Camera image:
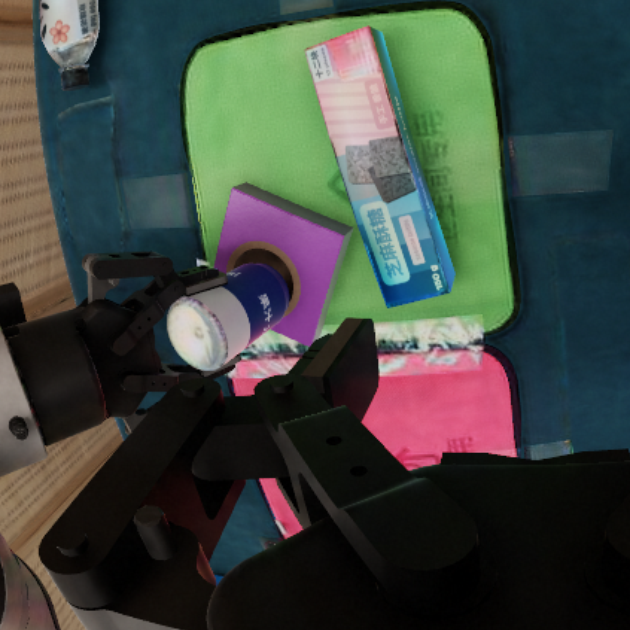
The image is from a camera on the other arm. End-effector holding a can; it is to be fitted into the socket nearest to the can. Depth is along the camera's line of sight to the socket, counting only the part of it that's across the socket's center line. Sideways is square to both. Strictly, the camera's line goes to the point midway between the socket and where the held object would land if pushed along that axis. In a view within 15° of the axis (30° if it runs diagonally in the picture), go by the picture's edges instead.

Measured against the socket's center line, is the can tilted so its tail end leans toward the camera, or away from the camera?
Away
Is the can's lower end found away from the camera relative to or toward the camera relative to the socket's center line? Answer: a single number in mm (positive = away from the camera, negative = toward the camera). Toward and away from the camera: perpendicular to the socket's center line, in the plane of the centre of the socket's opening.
-2.0
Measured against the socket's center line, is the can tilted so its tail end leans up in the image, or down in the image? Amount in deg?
Up, 5°
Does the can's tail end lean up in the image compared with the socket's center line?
Yes
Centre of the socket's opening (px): (262, 281)
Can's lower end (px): (264, 291)
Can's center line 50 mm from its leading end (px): (231, 312)
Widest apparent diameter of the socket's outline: 69 px
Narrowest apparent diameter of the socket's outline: 56 px
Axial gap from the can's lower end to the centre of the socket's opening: 10.0 mm
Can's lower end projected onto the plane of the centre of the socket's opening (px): (269, 287)
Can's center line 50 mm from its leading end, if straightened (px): (238, 313)
